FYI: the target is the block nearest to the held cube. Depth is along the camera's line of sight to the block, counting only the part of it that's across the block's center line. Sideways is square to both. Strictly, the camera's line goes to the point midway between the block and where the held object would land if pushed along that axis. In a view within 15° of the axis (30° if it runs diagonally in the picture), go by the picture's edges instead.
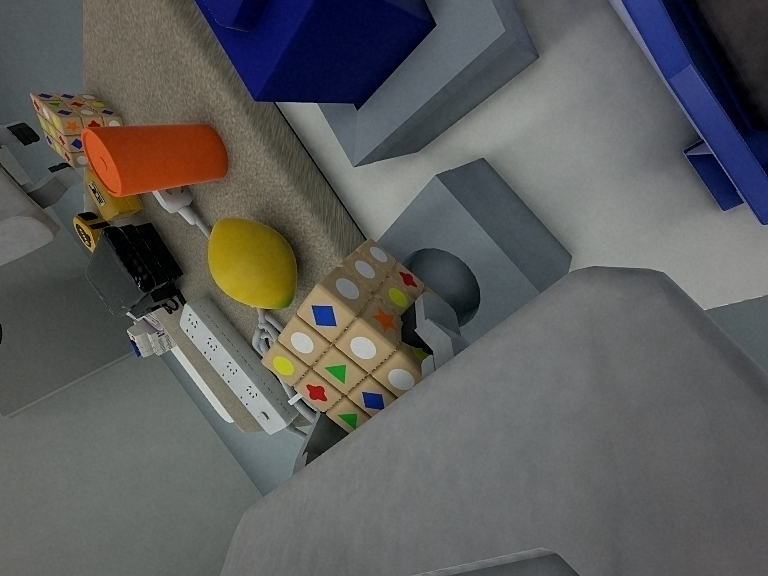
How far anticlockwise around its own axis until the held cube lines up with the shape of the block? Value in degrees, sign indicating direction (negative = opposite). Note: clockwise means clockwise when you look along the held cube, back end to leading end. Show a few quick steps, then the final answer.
Across its leading end, its midline runs from [342, 272] to [418, 336]
Matched to the block, that would run from [344, 270] to [416, 338]
So it's rolled about 4° anticlockwise
So: -4
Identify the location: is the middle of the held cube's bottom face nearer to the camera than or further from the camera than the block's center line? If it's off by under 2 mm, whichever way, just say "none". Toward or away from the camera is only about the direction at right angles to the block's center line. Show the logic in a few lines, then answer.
Leading end at [381, 304], block at [435, 290]
Gap along the axis ≈ 25.2 mm
Pushed straight on, it lands at [402, 286]
Its miss has a component of 20.5 px further from the camera
Scale that way ≈ 1.3 px/mm
Offset = 20.5 / 1.3 = 15.8 mm
So: Further
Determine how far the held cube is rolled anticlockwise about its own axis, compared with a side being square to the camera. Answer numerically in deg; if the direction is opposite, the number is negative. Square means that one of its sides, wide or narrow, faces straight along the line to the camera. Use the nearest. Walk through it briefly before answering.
Across its leading end, its midline runs from [342, 272] to [418, 336]
Square to the camera, that would run from [339, 277] to [423, 331]
So it's rolled about 9° clockwise
So: -9
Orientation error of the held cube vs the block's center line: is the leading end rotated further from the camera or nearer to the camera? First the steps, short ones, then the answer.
If it were straight, the held cube would be seen about 45° from end-on
It's seen about 35° from end-on
Its back end leans 45 - 35 = 10° nearer to the camera, so its leading end points further from the camera
So: Further
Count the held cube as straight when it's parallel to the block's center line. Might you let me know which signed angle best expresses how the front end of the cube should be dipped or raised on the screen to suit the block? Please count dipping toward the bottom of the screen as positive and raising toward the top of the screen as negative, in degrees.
+10°
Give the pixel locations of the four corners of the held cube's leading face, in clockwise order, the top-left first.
[370, 236], [453, 307], [389, 361], [319, 302]
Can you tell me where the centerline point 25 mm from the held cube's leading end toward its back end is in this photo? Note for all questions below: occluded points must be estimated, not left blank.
[365, 329]
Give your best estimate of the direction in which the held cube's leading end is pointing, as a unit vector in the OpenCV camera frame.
[0.30, -0.44, 0.85]
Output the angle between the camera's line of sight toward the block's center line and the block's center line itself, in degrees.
36
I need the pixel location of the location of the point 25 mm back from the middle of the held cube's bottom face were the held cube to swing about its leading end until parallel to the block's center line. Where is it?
[354, 327]
